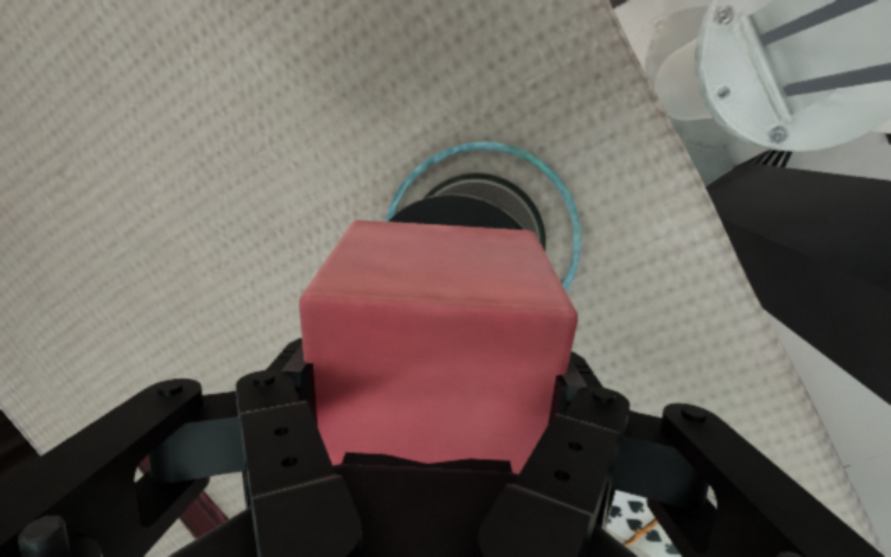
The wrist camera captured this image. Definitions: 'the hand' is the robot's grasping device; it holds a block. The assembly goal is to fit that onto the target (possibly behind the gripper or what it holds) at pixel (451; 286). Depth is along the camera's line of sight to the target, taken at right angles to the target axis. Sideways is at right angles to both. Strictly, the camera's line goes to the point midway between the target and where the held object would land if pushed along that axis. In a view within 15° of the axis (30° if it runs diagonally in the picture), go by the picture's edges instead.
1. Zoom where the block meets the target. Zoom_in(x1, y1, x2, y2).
zoom_in(250, 100, 600, 450)
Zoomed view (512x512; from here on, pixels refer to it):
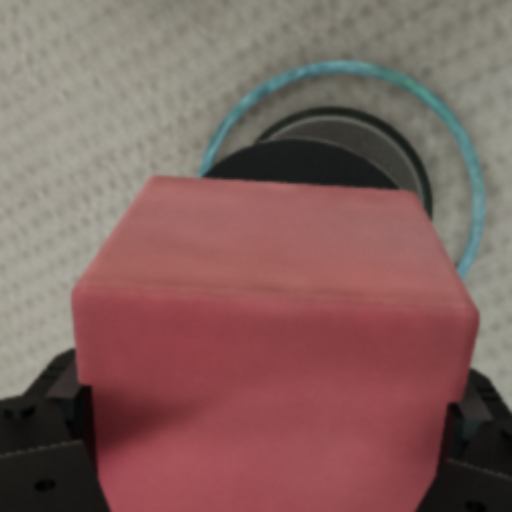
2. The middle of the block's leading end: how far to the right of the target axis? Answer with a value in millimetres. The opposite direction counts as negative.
-1.7
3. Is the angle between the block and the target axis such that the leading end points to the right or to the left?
Left
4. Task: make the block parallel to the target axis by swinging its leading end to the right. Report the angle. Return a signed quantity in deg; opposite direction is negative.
12
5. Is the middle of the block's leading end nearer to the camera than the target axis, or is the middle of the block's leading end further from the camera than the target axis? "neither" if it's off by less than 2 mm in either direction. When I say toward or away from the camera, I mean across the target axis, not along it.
neither
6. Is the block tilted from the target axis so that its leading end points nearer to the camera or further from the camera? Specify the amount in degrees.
Nearer, 1°
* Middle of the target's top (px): [294, 273]
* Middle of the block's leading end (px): [272, 300]
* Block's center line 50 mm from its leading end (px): [265, 406]
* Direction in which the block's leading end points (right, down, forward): [0.01, -0.39, 0.92]
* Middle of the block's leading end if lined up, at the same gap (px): [277, 305]
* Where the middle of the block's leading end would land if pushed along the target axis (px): [291, 269]
